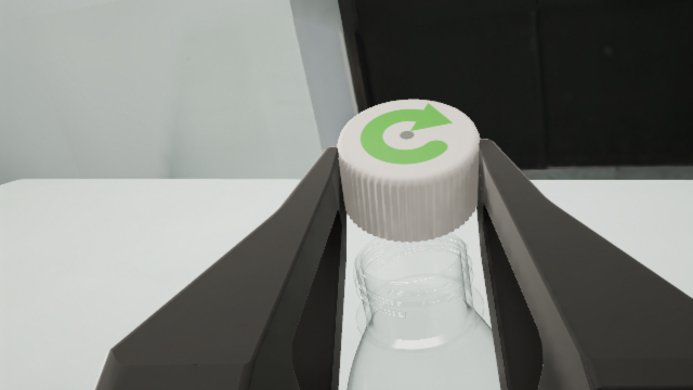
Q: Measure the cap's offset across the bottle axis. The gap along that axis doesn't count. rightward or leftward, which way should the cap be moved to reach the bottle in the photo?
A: leftward
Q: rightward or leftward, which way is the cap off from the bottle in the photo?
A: rightward
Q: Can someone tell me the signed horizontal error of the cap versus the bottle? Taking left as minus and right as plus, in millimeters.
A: +2.4 mm
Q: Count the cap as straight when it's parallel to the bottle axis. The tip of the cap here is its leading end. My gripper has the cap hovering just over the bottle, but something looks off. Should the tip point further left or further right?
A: Further right.
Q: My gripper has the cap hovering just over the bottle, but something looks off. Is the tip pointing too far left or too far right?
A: Too far left.
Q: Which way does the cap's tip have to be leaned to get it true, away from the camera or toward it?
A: Toward
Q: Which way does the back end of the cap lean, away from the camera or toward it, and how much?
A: Toward the camera, 17 degrees.
